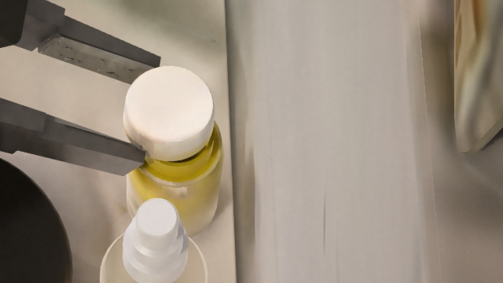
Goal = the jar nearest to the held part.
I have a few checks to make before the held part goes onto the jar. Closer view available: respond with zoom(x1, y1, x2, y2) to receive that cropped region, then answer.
zoom(80, 70, 250, 240)
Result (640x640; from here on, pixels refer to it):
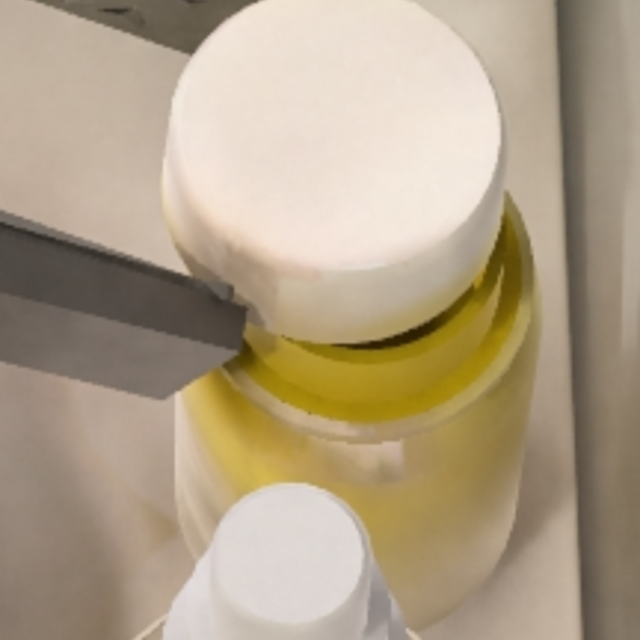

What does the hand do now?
Tilt the held part's top 6 deg toward the viewer, pivoting on its leading end. Move the held part 3.4 mm to the right and 1.2 mm toward the viewer. Then slide it straight on.
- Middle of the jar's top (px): [366, 232]
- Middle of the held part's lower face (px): [332, 197]
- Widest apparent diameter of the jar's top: 280 px
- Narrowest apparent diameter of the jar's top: 258 px
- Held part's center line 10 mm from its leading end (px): [338, 147]
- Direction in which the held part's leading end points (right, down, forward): [-0.09, 0.45, 0.89]
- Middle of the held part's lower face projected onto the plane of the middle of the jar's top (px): [330, 218]
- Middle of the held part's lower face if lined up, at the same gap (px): [368, 212]
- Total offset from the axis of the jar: 3.6 mm
